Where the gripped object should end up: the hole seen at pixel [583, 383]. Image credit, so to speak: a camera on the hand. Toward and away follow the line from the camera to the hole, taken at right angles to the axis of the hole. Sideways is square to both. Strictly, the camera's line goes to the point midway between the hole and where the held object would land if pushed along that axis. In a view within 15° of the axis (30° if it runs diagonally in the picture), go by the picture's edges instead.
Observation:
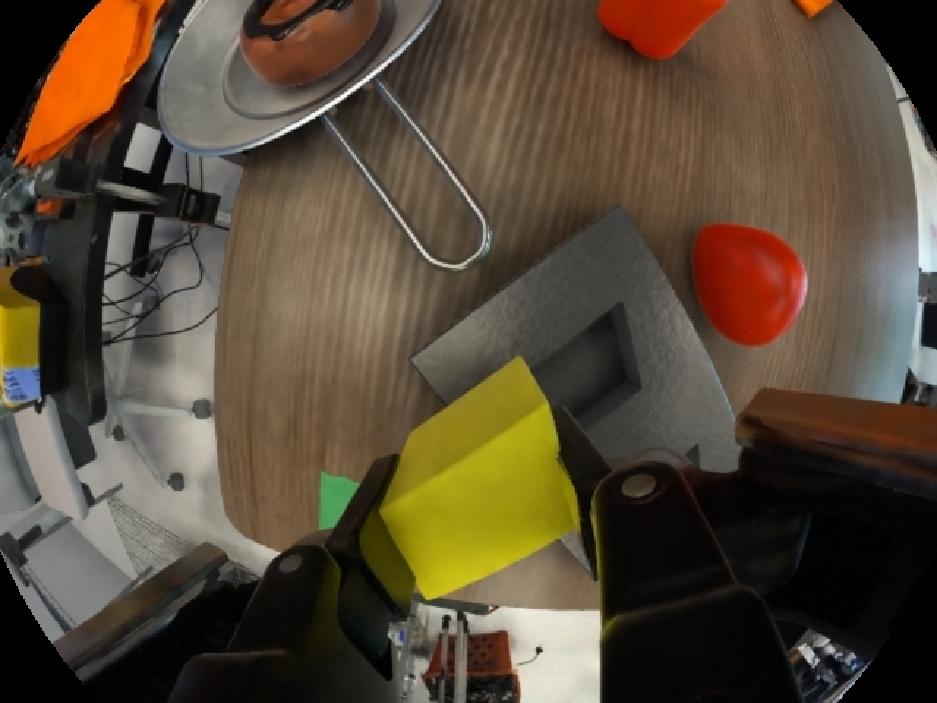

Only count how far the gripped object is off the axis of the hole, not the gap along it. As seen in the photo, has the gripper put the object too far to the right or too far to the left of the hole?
It has put it too far to the left.
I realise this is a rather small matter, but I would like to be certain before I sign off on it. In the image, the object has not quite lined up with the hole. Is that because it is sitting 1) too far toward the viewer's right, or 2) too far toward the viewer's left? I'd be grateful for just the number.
2
